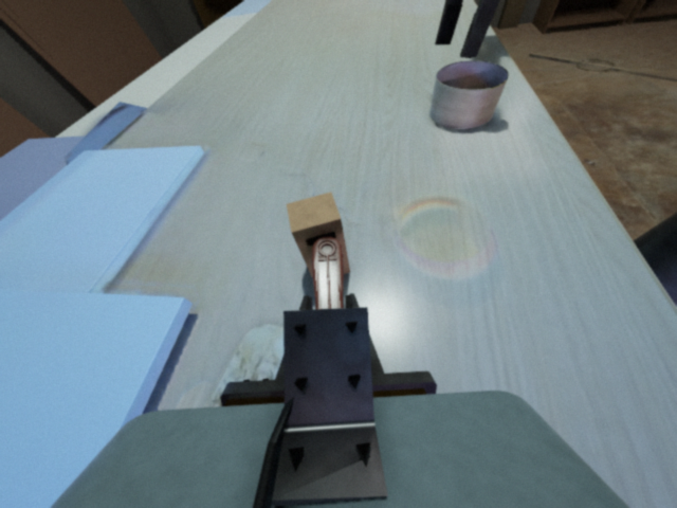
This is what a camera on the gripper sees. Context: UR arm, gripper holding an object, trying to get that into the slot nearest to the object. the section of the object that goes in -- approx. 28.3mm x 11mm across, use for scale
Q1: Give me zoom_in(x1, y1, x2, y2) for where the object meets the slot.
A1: zoom_in(260, 210, 370, 320)
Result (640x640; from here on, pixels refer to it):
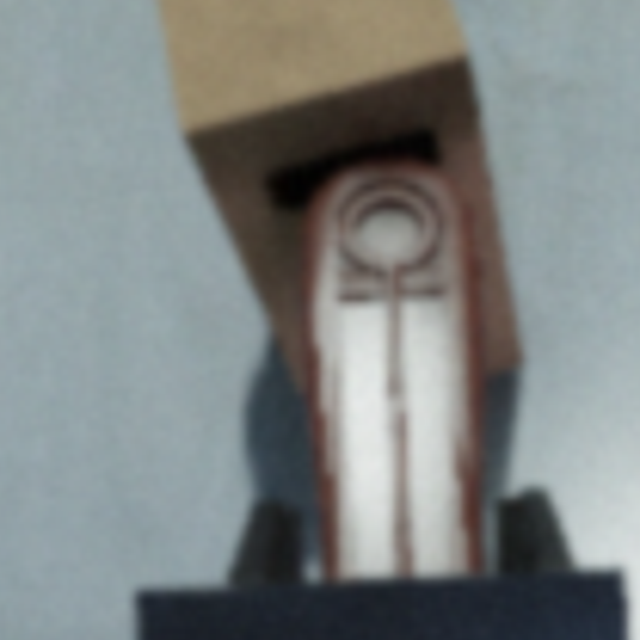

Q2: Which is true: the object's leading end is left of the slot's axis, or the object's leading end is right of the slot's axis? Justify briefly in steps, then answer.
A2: Leading end at [387, 169], slot at [354, 171]
Gap along the axis ≈ 1.0 mm
Pushed straight in, it lands at [385, 164]
Its miss has a component of 32.5 px right
Scale that way ≈ 6.02 px/mm
Offset = 32.5 / 6.02 = 5.4 mm
Final answer: Right

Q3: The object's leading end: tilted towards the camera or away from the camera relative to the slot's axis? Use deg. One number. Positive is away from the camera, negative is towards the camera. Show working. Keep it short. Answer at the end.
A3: If it were straight, the object would be seen about 51° from end-on
It's seen about 56° from end-on
Its tail end leans 56 - 51 = 5° away from the camera, so its leading end points towards the camera
Final answer: -5

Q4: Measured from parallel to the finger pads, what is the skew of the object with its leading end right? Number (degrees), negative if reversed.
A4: 0

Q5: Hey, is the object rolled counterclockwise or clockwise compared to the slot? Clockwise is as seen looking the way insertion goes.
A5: Clockwise

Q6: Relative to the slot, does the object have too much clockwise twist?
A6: Yes.

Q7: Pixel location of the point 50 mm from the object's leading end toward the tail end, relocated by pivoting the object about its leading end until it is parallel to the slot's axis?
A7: [461, 425]

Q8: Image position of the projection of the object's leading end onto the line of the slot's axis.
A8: [355, 176]
